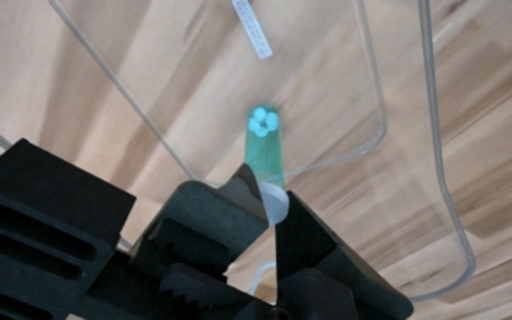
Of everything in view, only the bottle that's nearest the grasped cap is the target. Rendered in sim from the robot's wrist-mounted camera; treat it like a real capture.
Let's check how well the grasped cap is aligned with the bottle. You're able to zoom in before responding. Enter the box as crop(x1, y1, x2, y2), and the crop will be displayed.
crop(230, 140, 330, 240)
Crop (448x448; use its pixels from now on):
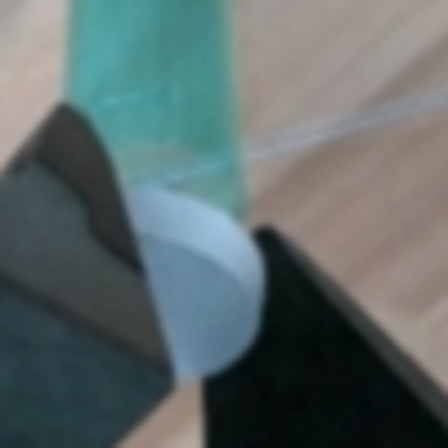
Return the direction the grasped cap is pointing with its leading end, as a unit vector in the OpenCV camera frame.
[0.15, -0.68, 0.72]
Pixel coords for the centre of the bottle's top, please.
(151, 206)
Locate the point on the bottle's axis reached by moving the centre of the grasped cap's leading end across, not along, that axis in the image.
(152, 280)
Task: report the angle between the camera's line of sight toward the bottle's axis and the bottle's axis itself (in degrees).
48°
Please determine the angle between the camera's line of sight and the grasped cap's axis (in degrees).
50°
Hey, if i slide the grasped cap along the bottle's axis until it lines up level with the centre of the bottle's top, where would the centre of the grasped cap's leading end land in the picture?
(146, 191)
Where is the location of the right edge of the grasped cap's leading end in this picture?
(264, 277)
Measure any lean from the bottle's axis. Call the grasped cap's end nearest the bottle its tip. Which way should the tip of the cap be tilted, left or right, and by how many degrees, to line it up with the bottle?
Left, 8 degrees
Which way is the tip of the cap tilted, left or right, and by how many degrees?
Right, 8 degrees
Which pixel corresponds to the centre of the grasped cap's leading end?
(146, 265)
